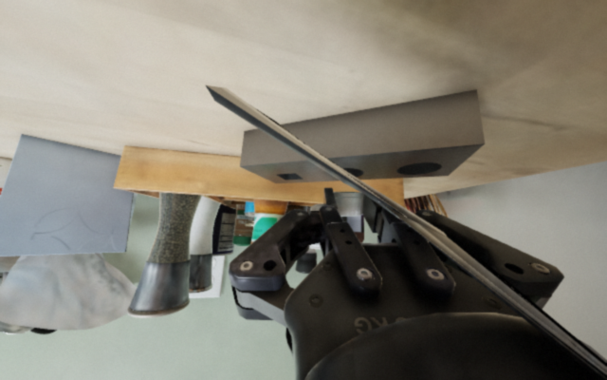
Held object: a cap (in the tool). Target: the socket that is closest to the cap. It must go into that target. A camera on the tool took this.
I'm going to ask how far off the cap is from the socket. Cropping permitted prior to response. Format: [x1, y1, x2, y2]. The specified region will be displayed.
[290, 120, 390, 220]
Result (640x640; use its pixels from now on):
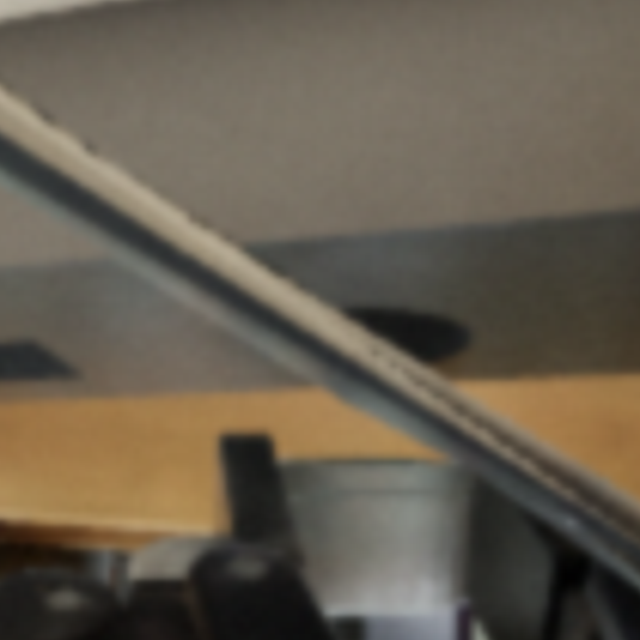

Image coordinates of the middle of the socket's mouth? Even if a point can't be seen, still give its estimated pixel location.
(359,342)

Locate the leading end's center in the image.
(360,461)

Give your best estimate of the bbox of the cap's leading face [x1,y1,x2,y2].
[249, 457, 475, 465]

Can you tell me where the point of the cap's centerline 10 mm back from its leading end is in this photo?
(359,533)

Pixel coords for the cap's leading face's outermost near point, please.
(360,465)

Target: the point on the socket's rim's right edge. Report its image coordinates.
(472,341)

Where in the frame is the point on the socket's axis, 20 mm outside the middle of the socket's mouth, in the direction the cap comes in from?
(358,477)

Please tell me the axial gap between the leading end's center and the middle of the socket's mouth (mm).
18.6

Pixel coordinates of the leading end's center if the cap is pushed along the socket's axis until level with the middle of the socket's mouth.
(361,332)

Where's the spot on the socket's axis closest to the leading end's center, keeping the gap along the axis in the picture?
(358,468)

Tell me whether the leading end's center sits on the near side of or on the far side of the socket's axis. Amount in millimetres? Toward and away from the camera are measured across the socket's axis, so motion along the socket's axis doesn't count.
Unclear from this view: somewhere between 16.0 mm to the near side and 3.0 mm to the near side. A closer look or another angle would help.

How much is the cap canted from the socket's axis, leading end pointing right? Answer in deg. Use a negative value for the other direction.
0

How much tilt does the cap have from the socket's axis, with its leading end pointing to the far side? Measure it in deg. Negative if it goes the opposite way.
-13

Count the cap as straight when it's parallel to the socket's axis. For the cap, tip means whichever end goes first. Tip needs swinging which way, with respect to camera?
Away from the camera.
